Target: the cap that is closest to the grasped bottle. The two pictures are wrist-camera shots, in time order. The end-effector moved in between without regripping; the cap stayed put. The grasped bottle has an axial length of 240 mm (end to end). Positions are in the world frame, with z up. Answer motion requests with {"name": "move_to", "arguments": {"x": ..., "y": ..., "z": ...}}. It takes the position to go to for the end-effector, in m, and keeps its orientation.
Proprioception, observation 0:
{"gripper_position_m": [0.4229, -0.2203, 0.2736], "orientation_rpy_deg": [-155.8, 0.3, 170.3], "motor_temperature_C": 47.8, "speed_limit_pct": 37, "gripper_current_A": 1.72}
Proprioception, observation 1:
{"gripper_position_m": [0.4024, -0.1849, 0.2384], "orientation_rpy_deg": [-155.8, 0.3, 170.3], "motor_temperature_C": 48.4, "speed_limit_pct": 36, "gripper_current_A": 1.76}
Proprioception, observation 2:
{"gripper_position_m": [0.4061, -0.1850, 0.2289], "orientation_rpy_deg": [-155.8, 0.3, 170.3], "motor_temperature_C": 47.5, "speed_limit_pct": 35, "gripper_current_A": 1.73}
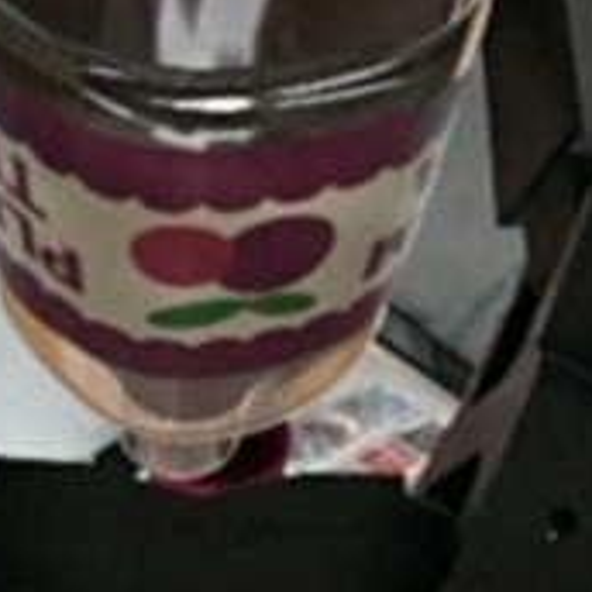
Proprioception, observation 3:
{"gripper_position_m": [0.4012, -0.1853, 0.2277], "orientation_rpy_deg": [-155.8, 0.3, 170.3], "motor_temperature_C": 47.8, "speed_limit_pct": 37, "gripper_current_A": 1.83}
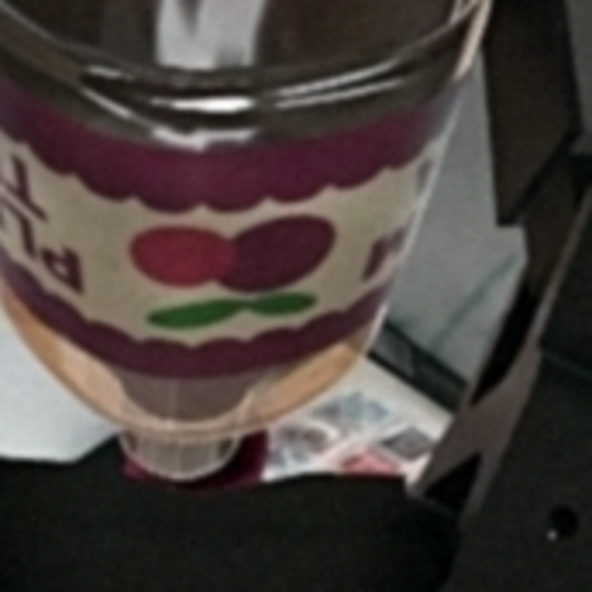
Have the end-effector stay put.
{"name": "move_to", "arguments": {"x": 0.4012, "y": -0.1853, "z": 0.2277}}
